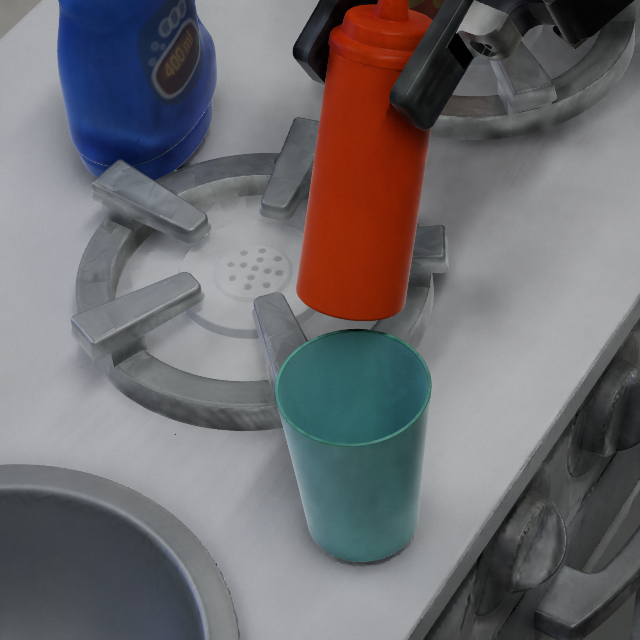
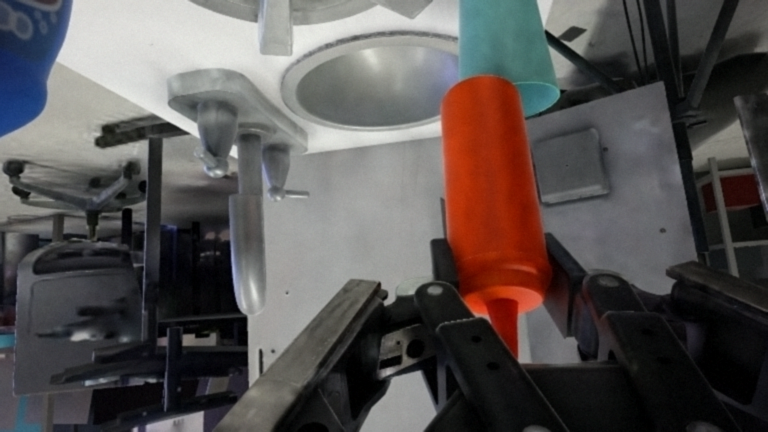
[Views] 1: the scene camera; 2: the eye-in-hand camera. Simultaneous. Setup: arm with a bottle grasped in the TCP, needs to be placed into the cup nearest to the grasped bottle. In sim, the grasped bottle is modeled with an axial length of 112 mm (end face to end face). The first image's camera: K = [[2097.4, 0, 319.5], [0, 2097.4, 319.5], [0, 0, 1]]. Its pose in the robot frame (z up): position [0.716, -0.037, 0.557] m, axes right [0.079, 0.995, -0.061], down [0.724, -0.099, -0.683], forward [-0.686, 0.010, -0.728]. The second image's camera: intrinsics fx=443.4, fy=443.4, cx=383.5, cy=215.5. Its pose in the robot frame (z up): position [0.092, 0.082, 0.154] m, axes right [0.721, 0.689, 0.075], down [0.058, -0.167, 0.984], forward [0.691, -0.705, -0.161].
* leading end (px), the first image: (350, 298)
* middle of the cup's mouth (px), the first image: (353, 385)
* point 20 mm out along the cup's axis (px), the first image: (349, 342)
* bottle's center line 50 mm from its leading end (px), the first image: (371, 151)
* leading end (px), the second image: (479, 105)
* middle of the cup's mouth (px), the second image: (508, 104)
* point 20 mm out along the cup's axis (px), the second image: (513, 143)
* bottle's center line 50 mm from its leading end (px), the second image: (490, 197)
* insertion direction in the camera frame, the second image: [-0.07, -0.98, 0.16]
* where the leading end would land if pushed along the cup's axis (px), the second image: (477, 87)
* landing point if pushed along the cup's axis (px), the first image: (351, 316)
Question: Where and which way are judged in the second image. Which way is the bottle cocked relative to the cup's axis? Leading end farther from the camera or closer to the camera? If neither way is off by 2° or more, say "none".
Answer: farther
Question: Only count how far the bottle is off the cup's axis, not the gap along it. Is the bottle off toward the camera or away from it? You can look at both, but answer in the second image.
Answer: toward
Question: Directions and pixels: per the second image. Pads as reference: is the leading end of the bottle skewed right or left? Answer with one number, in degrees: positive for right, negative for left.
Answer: +3
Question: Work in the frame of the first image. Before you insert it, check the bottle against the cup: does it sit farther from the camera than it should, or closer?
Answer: Farther
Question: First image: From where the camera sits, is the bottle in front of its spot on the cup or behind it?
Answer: behind
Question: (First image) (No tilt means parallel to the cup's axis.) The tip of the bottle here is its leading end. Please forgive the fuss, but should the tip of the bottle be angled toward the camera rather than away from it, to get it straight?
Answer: No
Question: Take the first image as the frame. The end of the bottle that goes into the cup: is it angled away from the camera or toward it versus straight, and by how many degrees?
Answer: Toward the camera, 21°
